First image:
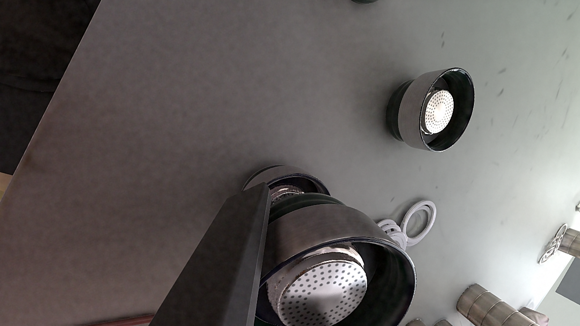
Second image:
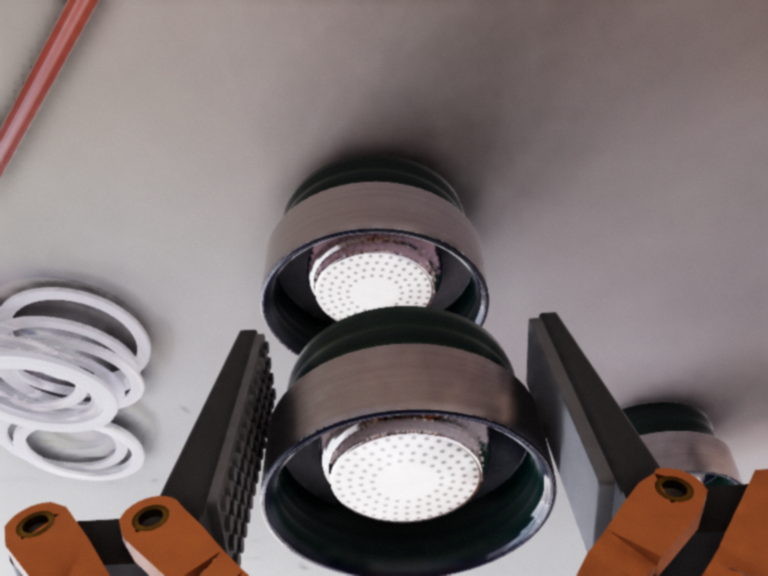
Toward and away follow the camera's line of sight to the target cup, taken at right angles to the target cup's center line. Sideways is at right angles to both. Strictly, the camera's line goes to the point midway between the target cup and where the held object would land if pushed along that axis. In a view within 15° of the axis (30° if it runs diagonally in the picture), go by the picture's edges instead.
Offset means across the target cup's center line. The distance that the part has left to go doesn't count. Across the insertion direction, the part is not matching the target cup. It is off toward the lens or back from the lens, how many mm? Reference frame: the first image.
Toward the lens, 6.8 mm.

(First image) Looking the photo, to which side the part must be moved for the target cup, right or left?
Right

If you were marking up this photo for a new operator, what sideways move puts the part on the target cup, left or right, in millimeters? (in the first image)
Right, 1.4 mm

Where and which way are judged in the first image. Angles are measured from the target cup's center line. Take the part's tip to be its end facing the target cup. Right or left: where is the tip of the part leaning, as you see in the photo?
right

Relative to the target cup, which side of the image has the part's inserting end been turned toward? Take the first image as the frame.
Right

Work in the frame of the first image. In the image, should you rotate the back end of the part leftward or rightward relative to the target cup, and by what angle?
Rightward, 9°
